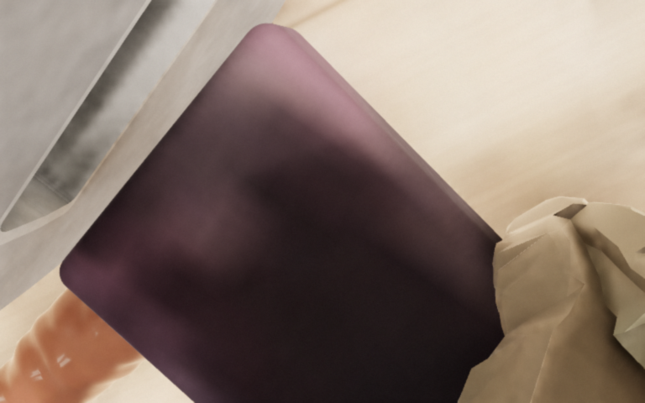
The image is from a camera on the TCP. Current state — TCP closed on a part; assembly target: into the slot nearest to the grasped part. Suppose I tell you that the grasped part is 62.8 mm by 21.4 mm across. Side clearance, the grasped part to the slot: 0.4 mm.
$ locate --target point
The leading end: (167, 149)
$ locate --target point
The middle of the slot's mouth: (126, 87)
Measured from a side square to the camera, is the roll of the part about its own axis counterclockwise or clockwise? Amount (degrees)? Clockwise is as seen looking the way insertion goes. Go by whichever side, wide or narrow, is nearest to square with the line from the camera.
Counterclockwise, 28 degrees
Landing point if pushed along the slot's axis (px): (116, 108)
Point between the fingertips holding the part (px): (420, 375)
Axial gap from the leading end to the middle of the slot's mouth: 11 mm
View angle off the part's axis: 77 degrees

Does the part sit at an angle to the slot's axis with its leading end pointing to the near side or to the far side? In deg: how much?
Far side, 1 degree

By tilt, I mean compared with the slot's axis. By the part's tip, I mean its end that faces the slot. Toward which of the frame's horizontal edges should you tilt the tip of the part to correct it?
Toward the bottom edge
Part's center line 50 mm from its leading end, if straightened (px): (373, 314)
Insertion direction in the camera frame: [-0.77, -0.63, -0.10]
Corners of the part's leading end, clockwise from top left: (255, 14), (289, 23), (111, 234), (47, 272)
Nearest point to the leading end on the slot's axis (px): (178, 130)
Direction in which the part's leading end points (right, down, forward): [-0.71, -0.70, -0.08]

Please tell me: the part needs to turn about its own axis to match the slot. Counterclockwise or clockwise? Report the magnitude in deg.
Clockwise, 7 degrees

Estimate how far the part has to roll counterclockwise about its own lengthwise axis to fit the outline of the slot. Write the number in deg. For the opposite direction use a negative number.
-7

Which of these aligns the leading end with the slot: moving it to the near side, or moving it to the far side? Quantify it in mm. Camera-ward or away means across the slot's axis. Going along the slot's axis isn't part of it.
Near side, 3 mm

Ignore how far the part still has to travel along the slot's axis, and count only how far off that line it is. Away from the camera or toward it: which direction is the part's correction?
Toward the camera.
